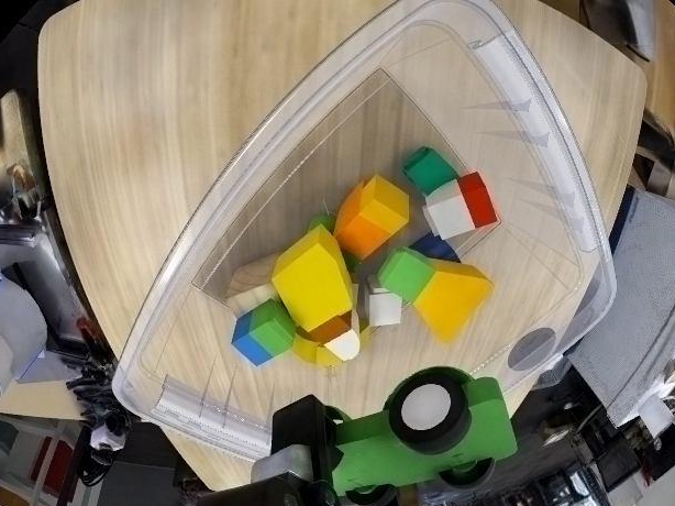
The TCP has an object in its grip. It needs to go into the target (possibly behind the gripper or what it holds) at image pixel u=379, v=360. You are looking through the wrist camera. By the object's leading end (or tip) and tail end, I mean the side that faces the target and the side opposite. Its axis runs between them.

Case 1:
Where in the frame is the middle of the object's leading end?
[392, 418]
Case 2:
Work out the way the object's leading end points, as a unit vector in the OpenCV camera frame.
[0.02, -0.64, 0.77]
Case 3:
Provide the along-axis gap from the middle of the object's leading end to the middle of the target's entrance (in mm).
45.2
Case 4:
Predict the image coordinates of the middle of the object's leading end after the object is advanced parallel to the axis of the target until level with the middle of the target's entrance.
[374, 348]
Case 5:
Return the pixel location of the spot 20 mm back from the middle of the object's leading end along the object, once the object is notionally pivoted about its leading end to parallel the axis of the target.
[402, 458]
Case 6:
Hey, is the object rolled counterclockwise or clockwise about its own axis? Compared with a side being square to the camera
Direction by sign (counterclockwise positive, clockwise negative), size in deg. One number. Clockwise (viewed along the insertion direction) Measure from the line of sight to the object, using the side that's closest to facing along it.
23
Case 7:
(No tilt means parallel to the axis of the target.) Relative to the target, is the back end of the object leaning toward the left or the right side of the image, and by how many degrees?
Toward the left side, 9 degrees
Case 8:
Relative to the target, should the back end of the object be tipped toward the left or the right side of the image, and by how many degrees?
Toward the right side, 9 degrees
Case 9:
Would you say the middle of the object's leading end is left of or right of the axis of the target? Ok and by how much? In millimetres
0.9 mm left
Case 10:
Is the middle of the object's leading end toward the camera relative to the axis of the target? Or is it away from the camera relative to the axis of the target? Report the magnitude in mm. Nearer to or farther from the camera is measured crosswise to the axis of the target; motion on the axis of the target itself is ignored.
10.1 mm toward
